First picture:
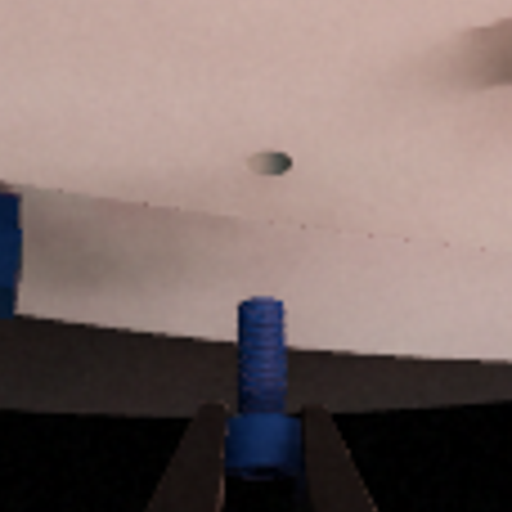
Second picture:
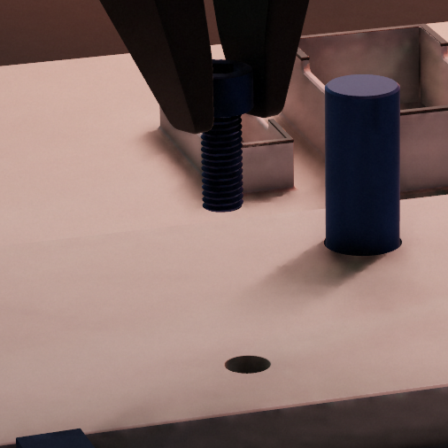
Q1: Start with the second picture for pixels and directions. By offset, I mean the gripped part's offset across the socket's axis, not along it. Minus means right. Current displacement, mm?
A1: 4.4 mm
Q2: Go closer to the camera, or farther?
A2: Closer.
